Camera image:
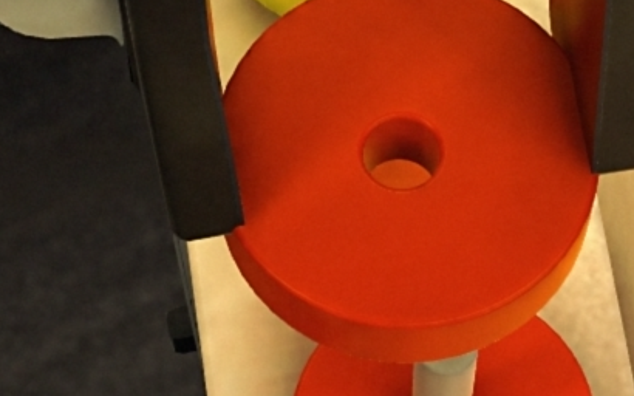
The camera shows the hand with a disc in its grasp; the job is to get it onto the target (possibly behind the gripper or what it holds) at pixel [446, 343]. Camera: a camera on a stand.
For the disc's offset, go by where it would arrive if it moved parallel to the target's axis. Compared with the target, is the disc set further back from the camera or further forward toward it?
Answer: Further back

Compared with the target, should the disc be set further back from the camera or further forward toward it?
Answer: Further forward

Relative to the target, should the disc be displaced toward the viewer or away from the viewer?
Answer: Toward the viewer

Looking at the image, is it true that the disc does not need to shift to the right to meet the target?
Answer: No

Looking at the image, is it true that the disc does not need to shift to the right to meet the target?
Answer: No

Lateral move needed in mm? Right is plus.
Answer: 5 mm
